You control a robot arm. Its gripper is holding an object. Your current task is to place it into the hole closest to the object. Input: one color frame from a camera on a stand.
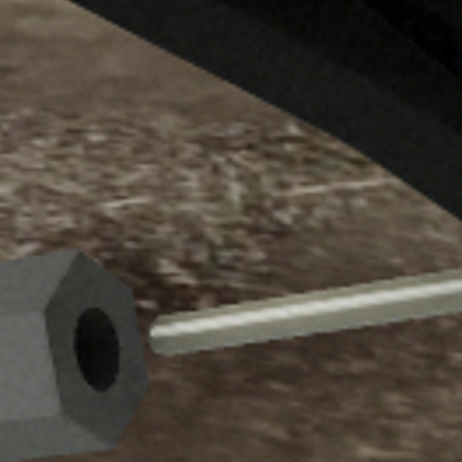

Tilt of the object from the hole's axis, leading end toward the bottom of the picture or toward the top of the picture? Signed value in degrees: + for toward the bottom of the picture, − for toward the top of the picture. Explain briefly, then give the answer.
Leading end at (156, 337)
30 mm back along its center line: (391, 300)
If it were straight, that would be at (391, 303)
The difference has a component of 2.1 px toward the top of the picture
At about 9.16 px/mm, that's 2.1 / 9.16 = 0.2 mm
Its tail end leans asin(0.2 / 30) = 0° that way
Answer: 0

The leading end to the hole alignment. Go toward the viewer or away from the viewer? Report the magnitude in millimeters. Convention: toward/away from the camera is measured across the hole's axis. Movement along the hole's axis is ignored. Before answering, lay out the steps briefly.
Leading end at (156, 337), hole at (97, 349)
Gap along the axis ≈ 4.7 mm
Pushed straight in, it lands at (121, 342)
Its miss has a component of 24.5 px away from the viewer
Scale that way ≈ 4.48 px/mm
Offset = 24.5 / 4.48 = 5.5 mm
Answer: 5.5 mm toward

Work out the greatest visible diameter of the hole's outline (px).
85

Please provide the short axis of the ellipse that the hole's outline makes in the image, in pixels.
44

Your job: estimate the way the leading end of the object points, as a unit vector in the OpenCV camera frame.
[-0.86, 0.10, 0.50]
